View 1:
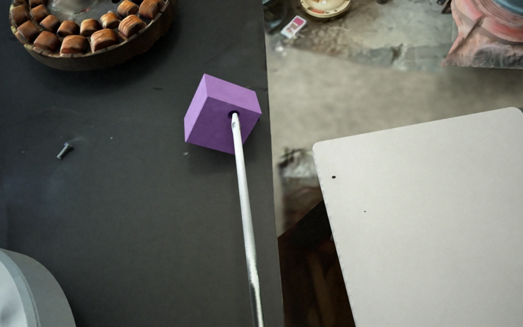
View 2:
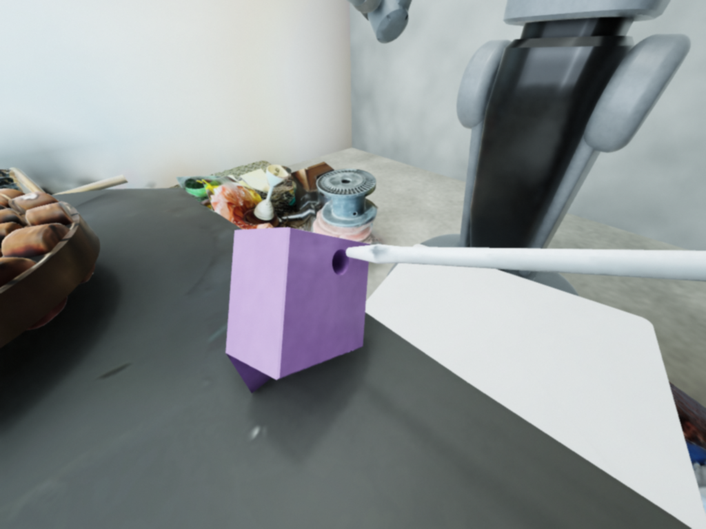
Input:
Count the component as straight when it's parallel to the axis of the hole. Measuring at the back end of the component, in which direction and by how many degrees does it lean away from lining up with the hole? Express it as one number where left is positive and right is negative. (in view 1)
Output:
+3°
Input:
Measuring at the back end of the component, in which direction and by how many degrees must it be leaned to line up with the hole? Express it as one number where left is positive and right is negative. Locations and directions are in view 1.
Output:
-3°
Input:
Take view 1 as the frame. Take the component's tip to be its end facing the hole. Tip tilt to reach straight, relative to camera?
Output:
2° toward the camera.
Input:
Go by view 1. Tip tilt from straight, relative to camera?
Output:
2° away from the camera.
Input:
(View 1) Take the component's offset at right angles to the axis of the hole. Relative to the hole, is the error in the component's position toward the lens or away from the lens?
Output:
Toward the lens
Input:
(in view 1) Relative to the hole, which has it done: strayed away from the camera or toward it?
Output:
toward
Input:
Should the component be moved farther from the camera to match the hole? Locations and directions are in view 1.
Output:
Yes
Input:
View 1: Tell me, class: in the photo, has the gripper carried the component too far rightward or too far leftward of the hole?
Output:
It has carried it too far rightward.
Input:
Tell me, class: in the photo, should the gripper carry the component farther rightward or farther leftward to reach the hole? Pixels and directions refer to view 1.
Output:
It should carry it farther leftward.
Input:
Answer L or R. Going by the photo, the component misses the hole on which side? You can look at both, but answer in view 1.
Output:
R
